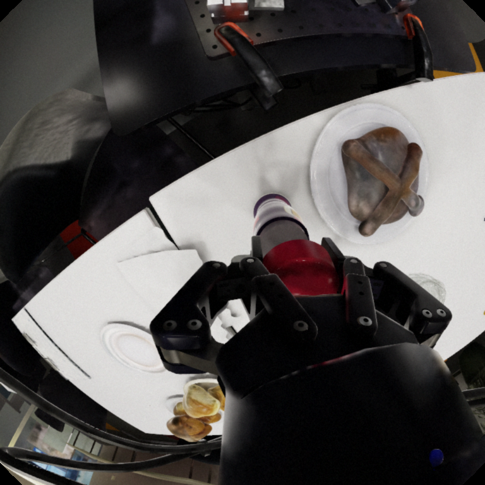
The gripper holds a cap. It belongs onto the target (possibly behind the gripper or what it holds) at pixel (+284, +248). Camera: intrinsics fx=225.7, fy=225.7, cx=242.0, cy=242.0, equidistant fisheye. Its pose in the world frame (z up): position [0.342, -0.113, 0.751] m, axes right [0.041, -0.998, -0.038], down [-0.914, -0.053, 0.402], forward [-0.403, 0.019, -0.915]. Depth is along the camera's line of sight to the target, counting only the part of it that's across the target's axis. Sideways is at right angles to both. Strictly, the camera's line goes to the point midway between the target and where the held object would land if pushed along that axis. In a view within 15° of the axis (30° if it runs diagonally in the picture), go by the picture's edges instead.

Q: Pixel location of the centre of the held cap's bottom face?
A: (295, 271)

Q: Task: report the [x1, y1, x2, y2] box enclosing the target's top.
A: [258, 224, 308, 271]

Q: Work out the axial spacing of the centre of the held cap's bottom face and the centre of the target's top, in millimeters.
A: 34.6 mm

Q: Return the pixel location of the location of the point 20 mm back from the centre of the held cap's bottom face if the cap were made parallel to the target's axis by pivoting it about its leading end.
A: (301, 288)

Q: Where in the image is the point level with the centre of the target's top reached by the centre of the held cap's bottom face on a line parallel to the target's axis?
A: (288, 249)

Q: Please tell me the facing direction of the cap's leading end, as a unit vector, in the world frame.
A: [0.13, 0.00, -0.99]

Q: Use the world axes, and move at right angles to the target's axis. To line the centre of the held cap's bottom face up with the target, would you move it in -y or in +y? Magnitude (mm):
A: +y, 3.7 mm

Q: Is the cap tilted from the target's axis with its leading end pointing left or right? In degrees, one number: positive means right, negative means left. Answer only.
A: 3

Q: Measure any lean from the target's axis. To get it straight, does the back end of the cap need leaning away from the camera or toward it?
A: Toward the camera

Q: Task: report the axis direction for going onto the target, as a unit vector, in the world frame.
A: [0.00, 0.00, -1.00]
